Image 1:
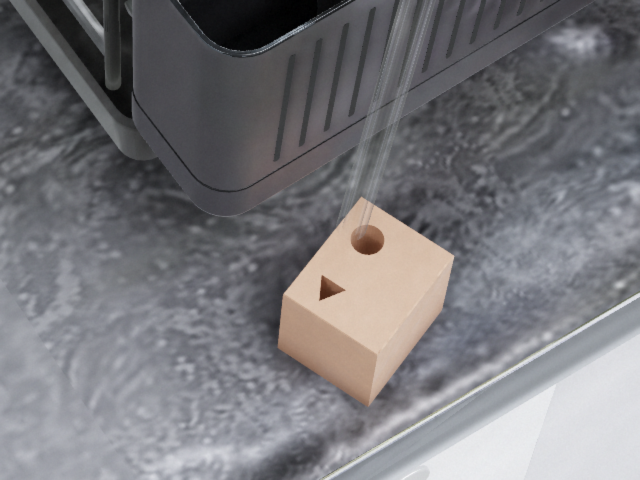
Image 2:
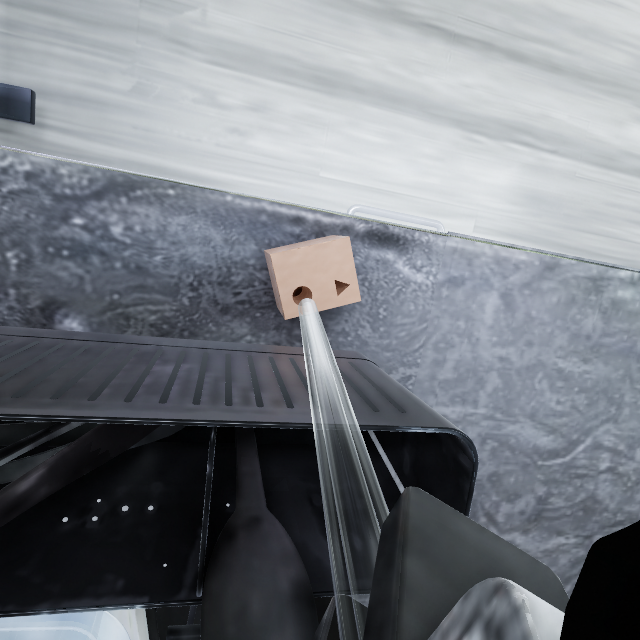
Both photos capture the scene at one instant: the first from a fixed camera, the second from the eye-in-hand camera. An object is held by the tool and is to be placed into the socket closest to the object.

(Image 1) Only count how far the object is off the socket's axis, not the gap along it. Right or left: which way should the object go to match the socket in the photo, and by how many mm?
Right, 6.0 mm

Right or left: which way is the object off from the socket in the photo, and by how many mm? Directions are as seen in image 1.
Left, 6.0 mm

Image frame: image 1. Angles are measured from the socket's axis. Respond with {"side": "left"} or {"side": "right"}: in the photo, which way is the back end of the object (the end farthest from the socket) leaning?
{"side": "right"}

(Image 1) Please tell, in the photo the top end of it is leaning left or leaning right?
right

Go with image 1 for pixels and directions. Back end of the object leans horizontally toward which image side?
Right

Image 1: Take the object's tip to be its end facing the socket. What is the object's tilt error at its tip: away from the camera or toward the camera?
The tip is off by 6° toward the camera.

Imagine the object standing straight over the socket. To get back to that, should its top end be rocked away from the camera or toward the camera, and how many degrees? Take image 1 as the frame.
Toward the camera, 6 degrees.

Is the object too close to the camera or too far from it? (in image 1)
Too far

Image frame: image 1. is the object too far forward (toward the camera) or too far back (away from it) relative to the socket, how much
too far back, 1.9 mm

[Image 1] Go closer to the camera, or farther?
Closer.
